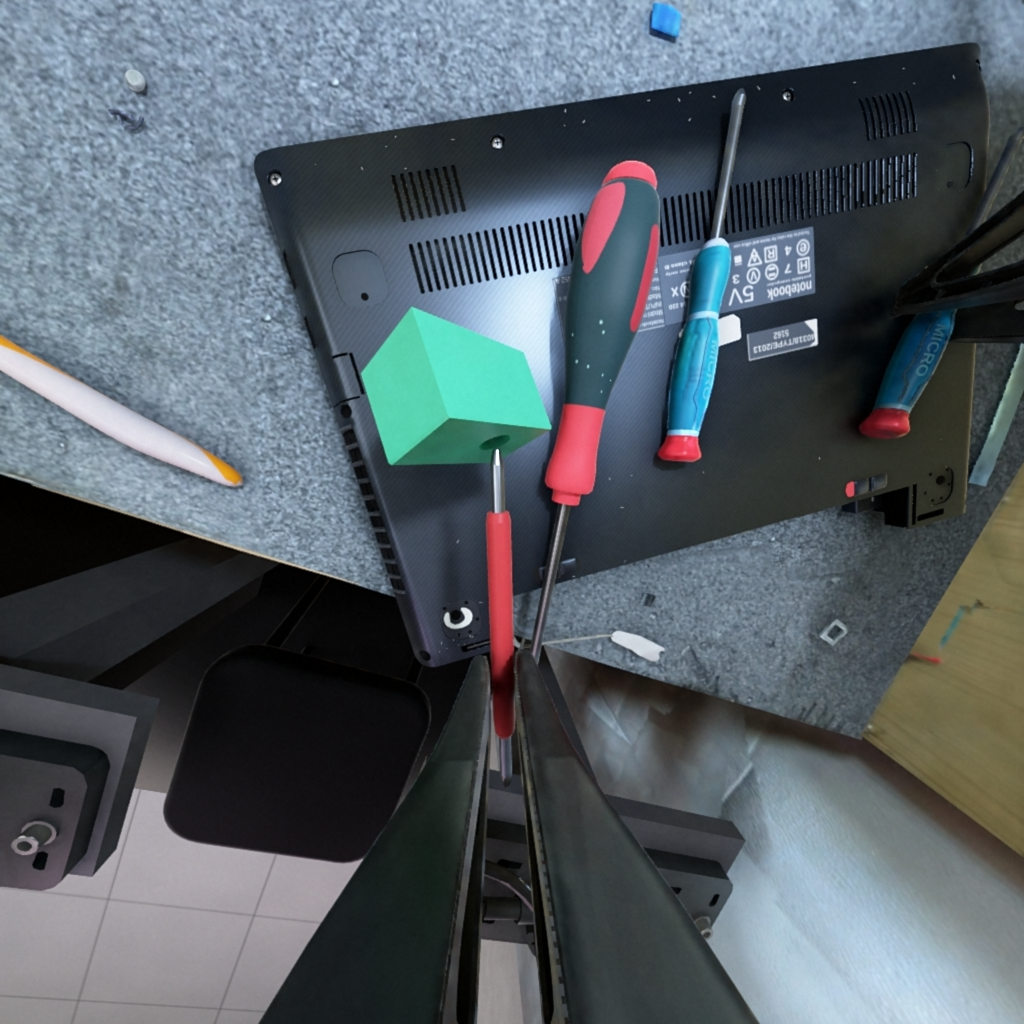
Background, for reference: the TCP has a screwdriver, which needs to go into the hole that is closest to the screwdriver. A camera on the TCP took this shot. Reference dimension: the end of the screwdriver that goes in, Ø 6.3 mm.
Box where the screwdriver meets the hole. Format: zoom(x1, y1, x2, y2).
zoom(420, 400, 580, 560)
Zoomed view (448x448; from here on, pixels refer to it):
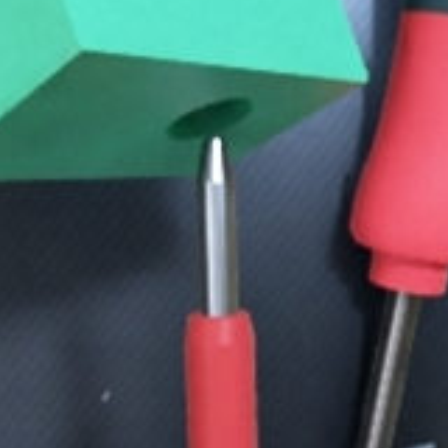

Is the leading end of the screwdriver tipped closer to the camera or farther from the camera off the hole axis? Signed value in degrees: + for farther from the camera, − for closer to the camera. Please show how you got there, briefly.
If it were straight, the screwdriver would be seen about 73° from end-on
It's seen about 89° from end-on
Its tail end leans 89 - 73 = 16° farther from the camera, so its leading end points closer to the camera
Final answer: -16

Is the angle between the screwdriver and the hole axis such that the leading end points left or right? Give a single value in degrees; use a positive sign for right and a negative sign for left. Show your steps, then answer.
Leading end at (213, 138)
20 mm back along its center line: (219, 349)
If it were straight, that would be at (284, 341)
The difference has a component of 65.3 px left
At about 10.7 px/mm, that's 65.3 / 10.7 = 6.1 mm
Its tail end leans asin(6.1 / 20) = 18° that way, so its leading end points right
Final answer: 18

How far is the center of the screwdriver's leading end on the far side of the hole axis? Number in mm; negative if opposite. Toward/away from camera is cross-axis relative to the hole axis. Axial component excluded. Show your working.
Leading end at (213, 138), hole at (210, 119)
Gap along the axis ≈ 0.6 mm
Pushed straight in, it lands at (211, 131)
Its miss has a component of 11.7 px farther from the camera
Scale that way ≈ 3.38 px/mm
Offset = 11.7 / 3.38 = 3.5 mm
Final answer: 3.5
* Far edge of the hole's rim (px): (214, 133)
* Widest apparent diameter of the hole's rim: 94 px
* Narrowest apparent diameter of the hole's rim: 30 px
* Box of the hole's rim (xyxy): [165, 98, 254, 140]
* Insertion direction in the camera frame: [-0.32, -0.94, 0.10]
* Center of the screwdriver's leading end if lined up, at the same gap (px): (212, 126)
